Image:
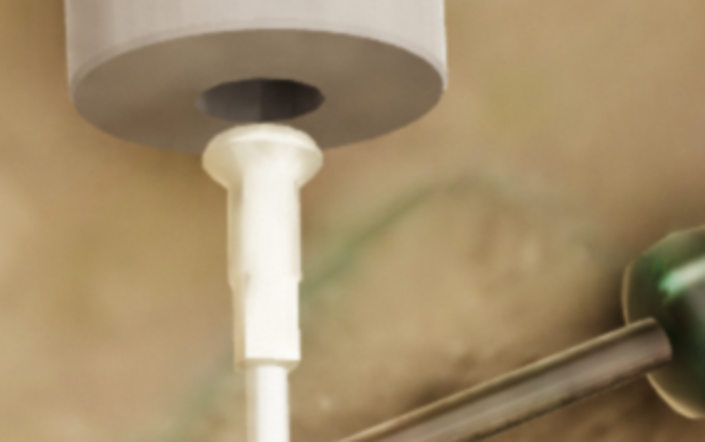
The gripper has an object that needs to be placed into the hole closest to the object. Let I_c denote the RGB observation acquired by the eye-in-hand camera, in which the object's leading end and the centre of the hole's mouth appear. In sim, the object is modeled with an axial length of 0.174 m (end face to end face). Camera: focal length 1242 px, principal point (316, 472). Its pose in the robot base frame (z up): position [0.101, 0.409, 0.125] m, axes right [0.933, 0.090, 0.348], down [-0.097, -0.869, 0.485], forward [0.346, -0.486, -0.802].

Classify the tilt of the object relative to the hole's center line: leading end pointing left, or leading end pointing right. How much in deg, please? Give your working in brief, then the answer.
Leading end at (261, 136)
20 mm back along its center line: (267, 388)
If it were straight, that would be at (273, 393)
The difference has a component of 6.3 px left
At about 13.15 px/mm, that's 6.3 / 13.15 = 0.5 mm
Its back end leans asin(0.5 / 20) = 1° that way, so its leading end points right
Answer: Right, 1°

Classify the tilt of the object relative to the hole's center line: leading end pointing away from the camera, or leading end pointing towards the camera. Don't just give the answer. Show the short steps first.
If it were straight, the object would be seen about 73° from end-on
It's seen about 66° from end-on
Its back end leans 73 - 66 = 7° towards the camera, so its leading end points away from the camera
Answer: Away

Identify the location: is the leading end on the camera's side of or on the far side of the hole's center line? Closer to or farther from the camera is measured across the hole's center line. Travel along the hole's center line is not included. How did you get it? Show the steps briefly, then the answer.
Leading end at (261, 136), hole at (259, 101)
Gap along the axis ≈ 4.1 mm
Pushed straight in, it lands at (259, 83)
Its miss has a component of 17.8 px towards the camera
Scale that way ≈ 4.36 px/mm
Offset = 17.8 / 4.36 = 4.1 mm
Answer: Camera's side

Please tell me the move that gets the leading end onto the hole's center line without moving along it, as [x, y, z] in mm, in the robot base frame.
[1.2, -2.1, -3.3]

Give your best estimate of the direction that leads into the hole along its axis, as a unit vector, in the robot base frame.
[0.07, 0.84, -0.53]

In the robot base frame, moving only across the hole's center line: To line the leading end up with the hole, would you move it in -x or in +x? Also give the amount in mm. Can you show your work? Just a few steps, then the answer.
Move right ≈ 0.0 mm, along [0.95, 0.11, 0.30]
Move away from the camera ≈ 4.1 mm, along [0.31, -0.52, -0.79]
x: 0.0 × 0.95 + 4.1 × 0.31 = 1.3 mm
Answer: +x, 1.3 mm
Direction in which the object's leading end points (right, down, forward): [-0.03, -0.99, 0.15]
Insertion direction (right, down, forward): [-0.05, -1.00, 0.04]
